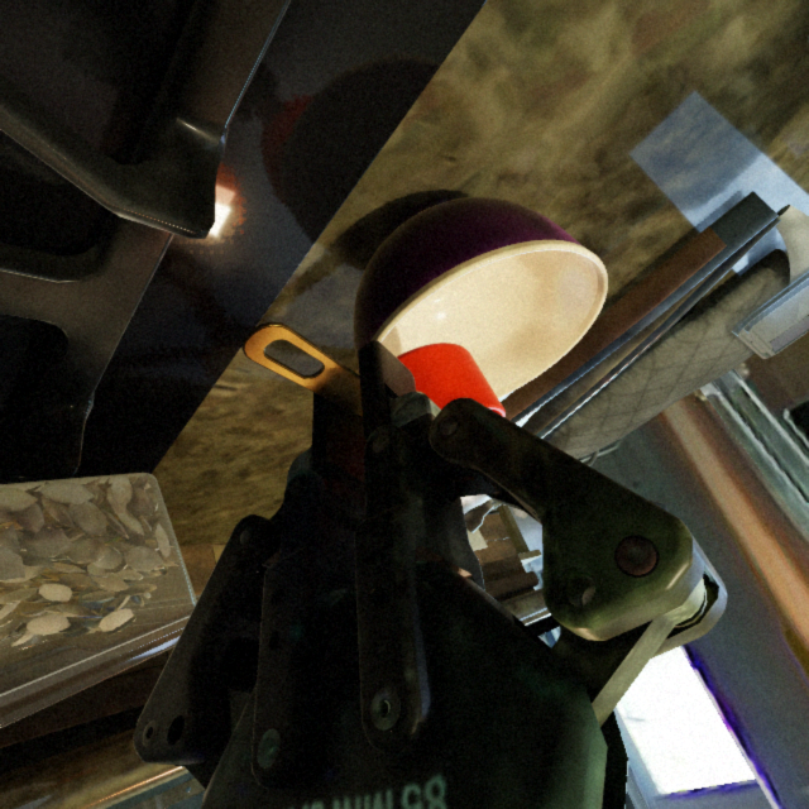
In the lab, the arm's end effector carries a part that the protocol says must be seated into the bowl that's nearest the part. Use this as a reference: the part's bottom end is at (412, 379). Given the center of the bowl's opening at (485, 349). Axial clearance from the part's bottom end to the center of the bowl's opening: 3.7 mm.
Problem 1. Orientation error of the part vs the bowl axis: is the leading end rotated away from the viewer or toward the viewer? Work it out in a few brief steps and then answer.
If it were straight, the part would be seen about 61° from end-on
It's seen about 64° from end-on
Its back end leans 64 - 61 = 3° away from the viewer, so its leading end points toward the viewer
Answer: toward

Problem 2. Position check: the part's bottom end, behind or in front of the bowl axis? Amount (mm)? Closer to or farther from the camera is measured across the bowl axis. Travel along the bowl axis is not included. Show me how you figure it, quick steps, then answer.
Leading end at (412, 379), bowl at (485, 349)
Gap along the axis ≈ 3.7 mm
Pushed straight in, it lands at (408, 372)
Its miss has a component of 14.2 px toward the viewer
Scale that way ≈ 1.13 px/mm
Offset = 14.2 / 1.13 = 12.6 mm
Answer: 12.6 mm in front

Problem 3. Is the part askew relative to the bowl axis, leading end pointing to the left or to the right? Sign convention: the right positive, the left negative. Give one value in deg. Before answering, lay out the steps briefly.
Leading end at (412, 379)
10 mm back along its center line: (422, 398)
If it were straight, that would be at (420, 398)
The difference has a component of 1.1 px to the right
At about 2.45 px/mm, that's 1.1 / 2.45 = 0.4 mm
Its back end leans asin(0.4 / 10) = 2° that way, so its leading end points to the left
Answer: -2

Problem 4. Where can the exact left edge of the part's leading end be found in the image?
(360, 407)

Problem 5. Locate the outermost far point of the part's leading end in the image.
(426, 398)

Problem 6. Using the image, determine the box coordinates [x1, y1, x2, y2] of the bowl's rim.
[367, 251, 603, 418]

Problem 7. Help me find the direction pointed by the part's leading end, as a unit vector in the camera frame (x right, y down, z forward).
[-0.40, -0.82, 0.41]

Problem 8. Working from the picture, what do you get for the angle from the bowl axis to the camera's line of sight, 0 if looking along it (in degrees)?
62

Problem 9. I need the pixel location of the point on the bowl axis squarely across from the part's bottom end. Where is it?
(489, 356)
